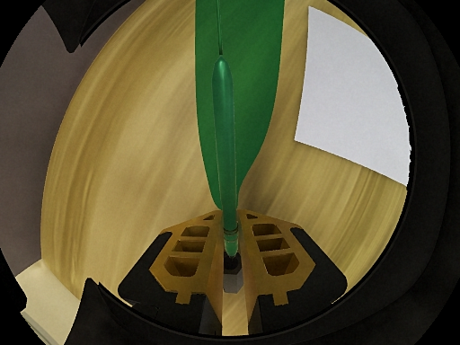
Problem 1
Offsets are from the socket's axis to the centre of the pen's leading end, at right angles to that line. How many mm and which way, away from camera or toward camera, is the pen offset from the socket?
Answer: 3.4 mm away from the camera.

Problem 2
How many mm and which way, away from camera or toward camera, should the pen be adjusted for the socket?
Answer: 3.4 mm toward the camera.

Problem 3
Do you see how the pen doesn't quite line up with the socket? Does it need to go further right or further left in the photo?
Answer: It needs to go further left.
